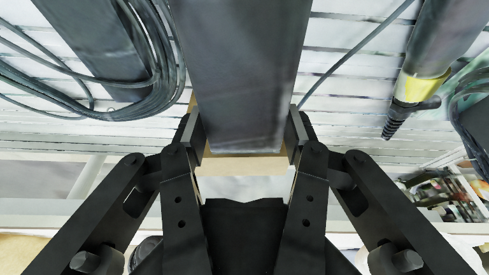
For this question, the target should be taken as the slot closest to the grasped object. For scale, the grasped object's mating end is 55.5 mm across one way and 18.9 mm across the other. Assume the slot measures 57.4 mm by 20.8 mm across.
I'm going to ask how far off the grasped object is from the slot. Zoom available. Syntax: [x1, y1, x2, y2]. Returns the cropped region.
[120, 0, 370, 250]
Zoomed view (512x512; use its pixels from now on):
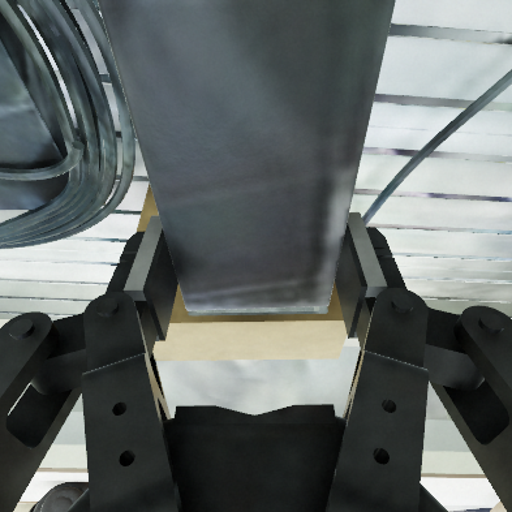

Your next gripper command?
Swing the grasped object's tail end 6° toward the camera, pivoting on its leading end. Move the grasped object 14.8 mm away from the camera. Then guide it straight in.
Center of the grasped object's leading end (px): (257, 290)
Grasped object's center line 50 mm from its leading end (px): (248, 182)
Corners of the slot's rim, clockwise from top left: (200, 276), (316, 274), (320, 311), (196, 313)
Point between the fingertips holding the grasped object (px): (255, 241)
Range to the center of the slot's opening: 17.2 cm
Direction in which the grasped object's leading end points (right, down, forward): [0.06, 0.65, 0.76]
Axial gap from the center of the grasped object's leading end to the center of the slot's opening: 24.8 mm
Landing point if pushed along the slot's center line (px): (260, 320)
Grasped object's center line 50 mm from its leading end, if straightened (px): (249, 193)
